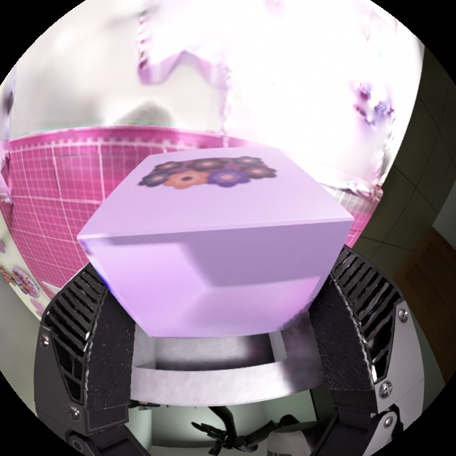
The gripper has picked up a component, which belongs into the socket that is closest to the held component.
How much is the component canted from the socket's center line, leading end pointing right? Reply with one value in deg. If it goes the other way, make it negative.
-1
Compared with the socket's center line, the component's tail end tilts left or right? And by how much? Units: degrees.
Right, 1°
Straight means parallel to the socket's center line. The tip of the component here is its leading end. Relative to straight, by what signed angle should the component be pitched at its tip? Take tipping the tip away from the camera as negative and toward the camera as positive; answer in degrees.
+2°
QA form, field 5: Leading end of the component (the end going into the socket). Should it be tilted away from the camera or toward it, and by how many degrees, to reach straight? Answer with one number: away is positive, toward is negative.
-2°
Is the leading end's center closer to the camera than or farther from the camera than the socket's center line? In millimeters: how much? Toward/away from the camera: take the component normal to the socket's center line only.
Farther, 10 mm
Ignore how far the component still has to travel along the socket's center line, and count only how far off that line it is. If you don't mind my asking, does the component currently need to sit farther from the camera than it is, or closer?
closer
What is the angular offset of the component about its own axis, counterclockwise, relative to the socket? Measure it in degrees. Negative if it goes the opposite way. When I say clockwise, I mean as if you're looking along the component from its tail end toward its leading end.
-1
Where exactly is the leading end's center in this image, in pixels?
x=219, y=281
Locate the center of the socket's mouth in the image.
x=205, y=307
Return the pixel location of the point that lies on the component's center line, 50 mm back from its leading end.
x=212, y=197
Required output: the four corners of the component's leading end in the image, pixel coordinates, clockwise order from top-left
x=167, y=245, x=266, y=238, x=296, y=327, x=150, y=338
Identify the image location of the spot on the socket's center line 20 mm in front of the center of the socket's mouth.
x=198, y=286
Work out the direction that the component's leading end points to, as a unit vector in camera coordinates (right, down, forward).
[0.02, 0.79, 0.61]
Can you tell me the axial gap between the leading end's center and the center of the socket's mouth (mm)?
8 mm
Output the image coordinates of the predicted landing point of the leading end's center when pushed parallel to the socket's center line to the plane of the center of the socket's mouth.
x=220, y=289
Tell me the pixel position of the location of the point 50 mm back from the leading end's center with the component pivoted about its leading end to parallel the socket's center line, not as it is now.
x=208, y=196
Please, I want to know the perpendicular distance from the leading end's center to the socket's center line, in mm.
14 mm
